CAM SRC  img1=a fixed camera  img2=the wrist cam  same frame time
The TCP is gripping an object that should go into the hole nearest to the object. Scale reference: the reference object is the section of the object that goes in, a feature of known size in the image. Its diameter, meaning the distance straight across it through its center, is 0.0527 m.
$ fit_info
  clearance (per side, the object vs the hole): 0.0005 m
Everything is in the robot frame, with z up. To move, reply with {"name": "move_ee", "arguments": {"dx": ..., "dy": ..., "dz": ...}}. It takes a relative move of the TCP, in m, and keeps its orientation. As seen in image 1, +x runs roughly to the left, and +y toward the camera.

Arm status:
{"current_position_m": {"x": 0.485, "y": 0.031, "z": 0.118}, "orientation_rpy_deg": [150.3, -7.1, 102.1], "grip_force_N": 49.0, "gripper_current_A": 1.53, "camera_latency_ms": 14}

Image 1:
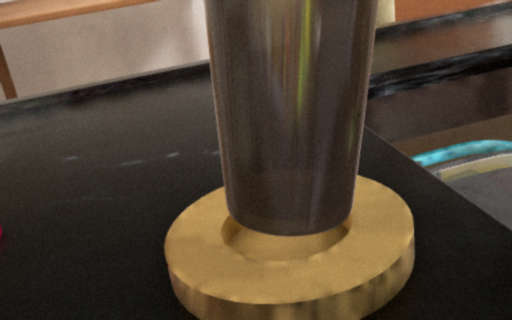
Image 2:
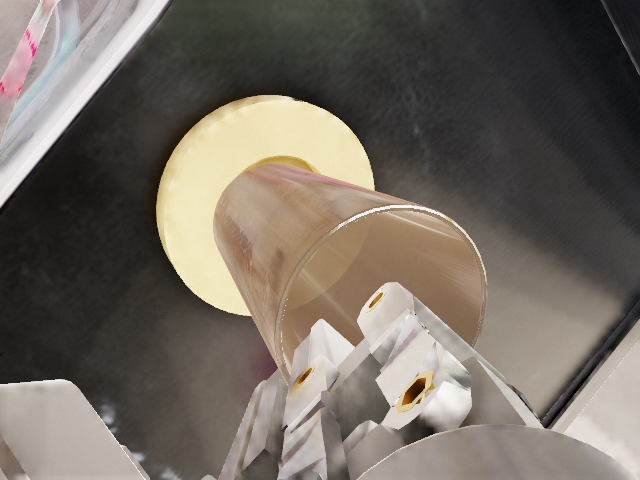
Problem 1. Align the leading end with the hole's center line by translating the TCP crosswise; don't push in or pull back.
{"name": "move_ee", "arguments": {"dx": 0.002, "dy": 0.005, "dz": 0.000}}
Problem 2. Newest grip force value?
49.0 N
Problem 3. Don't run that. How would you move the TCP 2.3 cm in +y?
{"name": "move_ee", "arguments": {"dx": 0.000, "dy": 0.023, "dz": 0.000}}
